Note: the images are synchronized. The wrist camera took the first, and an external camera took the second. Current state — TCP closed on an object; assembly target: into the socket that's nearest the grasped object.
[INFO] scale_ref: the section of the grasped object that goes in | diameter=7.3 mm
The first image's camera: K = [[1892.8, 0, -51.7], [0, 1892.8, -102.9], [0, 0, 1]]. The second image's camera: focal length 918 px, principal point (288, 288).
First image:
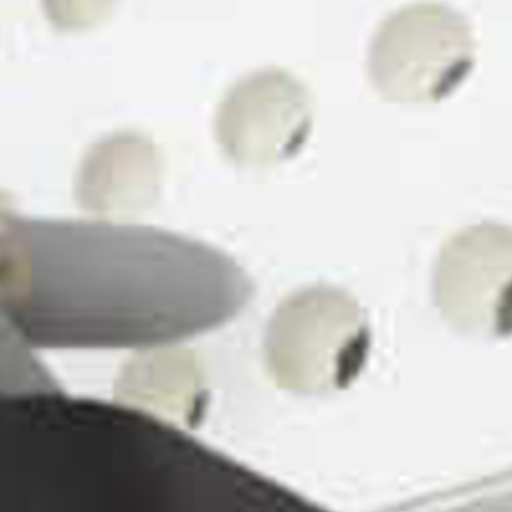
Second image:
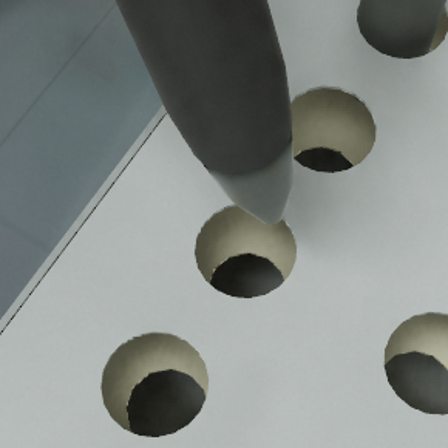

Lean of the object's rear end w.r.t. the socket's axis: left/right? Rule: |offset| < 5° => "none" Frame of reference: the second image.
Left

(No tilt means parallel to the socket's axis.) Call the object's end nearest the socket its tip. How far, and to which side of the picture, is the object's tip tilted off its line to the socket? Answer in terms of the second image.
12° to the right

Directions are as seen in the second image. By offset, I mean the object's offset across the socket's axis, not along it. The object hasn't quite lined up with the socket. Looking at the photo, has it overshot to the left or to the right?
It has overshot to the right.

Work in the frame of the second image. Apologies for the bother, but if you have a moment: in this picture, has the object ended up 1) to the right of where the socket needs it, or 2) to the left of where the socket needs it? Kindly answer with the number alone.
1

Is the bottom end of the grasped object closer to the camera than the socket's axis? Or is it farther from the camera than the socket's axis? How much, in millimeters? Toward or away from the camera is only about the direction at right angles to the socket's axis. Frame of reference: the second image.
Closer, 1 mm

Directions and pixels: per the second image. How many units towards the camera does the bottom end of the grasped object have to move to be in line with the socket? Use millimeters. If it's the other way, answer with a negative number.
-1

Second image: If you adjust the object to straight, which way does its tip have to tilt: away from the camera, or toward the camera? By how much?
Away from the camera, 9 degrees

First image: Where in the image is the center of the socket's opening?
(315, 340)

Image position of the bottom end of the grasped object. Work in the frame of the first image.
(246, 288)

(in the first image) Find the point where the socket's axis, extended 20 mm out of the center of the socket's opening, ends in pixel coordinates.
(220, 289)

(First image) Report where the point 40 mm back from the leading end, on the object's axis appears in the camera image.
(37, 283)

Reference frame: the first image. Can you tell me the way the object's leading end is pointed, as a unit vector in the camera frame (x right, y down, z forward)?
[0.55, 0.18, 0.82]

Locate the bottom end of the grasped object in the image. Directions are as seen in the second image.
(272, 215)

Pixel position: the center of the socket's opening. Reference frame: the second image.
(245, 249)

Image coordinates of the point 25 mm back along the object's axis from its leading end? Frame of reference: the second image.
(214, 56)

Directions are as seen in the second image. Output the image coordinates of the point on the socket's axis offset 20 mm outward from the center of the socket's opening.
(243, 176)

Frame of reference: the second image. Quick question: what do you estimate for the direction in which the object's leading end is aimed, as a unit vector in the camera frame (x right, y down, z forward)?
[0.17, 0.44, 0.88]

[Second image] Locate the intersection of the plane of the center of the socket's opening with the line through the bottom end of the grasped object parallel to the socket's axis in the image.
(270, 254)

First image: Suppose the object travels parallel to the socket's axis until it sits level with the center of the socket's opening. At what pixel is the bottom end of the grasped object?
(300, 318)

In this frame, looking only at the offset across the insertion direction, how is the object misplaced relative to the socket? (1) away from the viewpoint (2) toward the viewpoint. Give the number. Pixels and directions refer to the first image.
1

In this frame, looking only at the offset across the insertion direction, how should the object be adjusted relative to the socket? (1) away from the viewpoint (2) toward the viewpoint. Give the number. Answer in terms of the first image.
2
